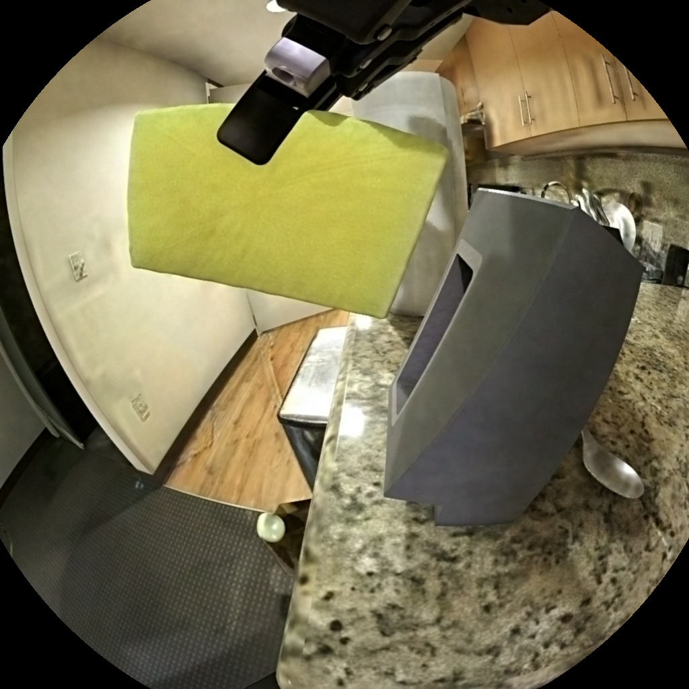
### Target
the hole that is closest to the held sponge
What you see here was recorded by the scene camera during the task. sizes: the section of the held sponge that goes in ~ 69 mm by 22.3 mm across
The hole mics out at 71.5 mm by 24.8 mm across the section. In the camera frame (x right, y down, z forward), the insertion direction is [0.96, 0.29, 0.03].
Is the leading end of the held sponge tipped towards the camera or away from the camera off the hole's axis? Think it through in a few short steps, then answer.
If it were straight, the held sponge would be seen about 81° from end-on
It's seen about 74° from end-on
Its rear end leans 81 - 74 = 7° towards the camera, so its leading end points away from the camera
So: Away

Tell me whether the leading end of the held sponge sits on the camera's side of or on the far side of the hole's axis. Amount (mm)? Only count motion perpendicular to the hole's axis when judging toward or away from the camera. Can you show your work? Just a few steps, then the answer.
Leading end at (413, 234), hole at (427, 340)
Gap along the axis ≈ 19.5 mm
Pushed straight in, it lands at (460, 252)
Its miss has a component of 2.5 px towards the camera
Scale that way ≈ 0.8 px/mm
Offset = 2.5 / 0.8 = 3.1 mm
So: Camera's side, 3.1 mm

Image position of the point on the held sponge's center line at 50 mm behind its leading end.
(282, 200)

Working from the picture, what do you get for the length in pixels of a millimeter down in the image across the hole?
2.4

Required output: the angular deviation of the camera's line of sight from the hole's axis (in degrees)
72°

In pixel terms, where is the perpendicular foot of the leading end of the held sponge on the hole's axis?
(383, 326)

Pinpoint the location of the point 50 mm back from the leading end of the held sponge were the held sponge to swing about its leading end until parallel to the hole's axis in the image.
(287, 199)
